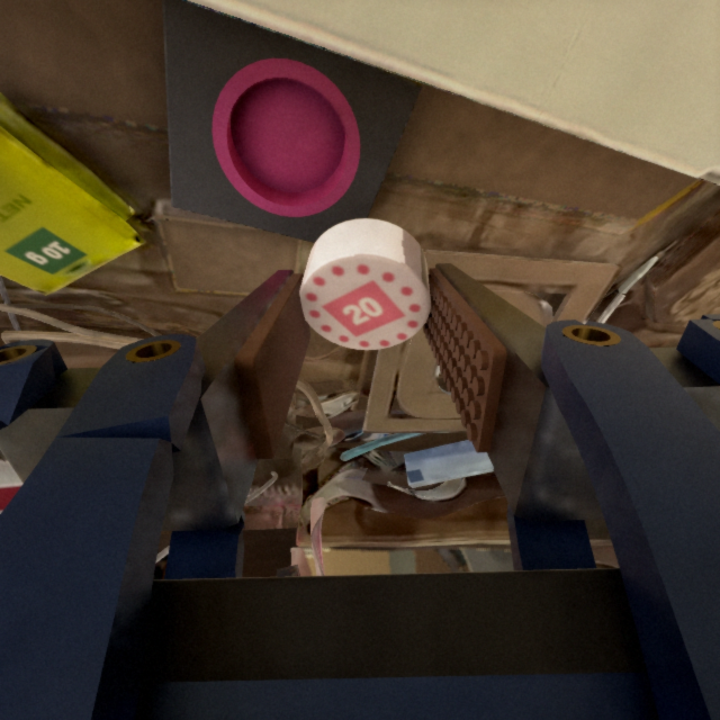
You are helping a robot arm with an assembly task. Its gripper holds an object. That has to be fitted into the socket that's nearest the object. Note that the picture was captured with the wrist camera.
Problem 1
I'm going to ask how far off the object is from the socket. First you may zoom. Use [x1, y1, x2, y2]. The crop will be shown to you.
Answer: [120, 0, 510, 390]
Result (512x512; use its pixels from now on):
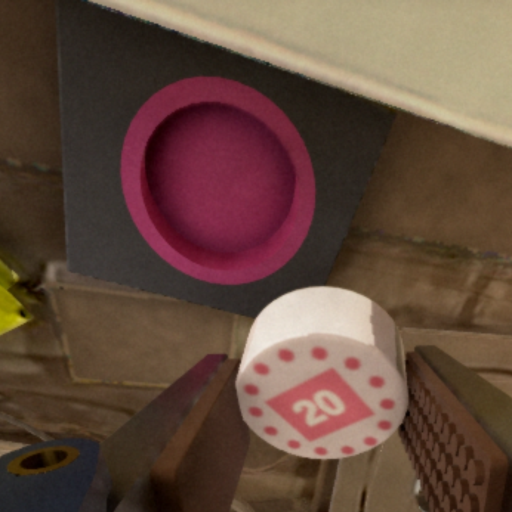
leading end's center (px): [324, 358]
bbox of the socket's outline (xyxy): [140, 102, 298, 270]
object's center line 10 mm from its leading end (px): [322, 388]
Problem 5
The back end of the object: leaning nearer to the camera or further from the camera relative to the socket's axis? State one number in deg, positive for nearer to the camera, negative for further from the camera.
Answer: 1
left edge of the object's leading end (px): [247, 356]
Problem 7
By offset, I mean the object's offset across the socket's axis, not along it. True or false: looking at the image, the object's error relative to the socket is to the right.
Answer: True
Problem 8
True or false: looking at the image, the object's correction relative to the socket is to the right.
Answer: False
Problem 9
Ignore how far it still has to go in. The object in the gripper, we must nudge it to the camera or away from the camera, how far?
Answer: To the camera, 19 mm.
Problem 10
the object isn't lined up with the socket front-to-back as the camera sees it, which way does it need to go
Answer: forward, toward the camera
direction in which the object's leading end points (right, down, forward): [0.07, -0.79, 0.61]
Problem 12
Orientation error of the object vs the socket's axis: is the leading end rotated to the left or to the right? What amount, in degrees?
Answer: 10° right
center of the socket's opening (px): [221, 197]
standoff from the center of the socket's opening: 37 mm
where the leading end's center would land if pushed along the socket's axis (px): [308, 269]
